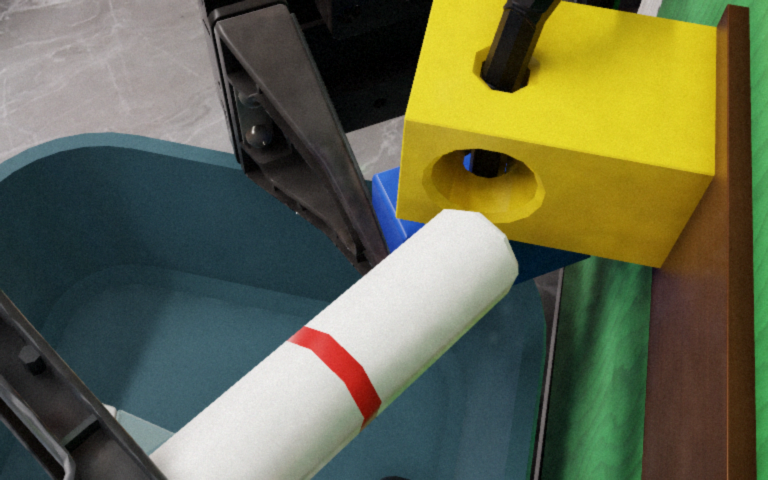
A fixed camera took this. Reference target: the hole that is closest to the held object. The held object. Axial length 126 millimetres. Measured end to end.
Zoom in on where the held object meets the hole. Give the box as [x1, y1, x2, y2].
[210, 10, 680, 480]
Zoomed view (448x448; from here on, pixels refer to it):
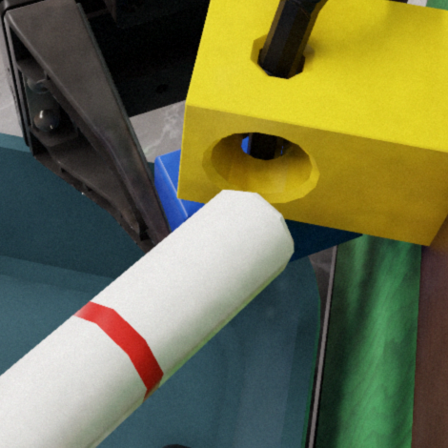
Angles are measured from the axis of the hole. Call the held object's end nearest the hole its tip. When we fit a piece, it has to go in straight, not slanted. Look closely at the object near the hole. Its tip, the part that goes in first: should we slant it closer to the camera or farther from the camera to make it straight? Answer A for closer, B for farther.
A
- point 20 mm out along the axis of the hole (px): (244, 255)
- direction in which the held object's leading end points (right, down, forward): [0.69, -0.57, 0.45]
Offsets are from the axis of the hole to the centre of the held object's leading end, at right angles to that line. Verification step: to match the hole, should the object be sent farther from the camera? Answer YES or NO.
NO
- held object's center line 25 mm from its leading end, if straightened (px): (240, 340)
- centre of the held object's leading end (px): (260, 224)
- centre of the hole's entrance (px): (260, 169)
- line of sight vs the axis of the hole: 53.6°
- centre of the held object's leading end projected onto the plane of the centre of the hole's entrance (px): (268, 178)
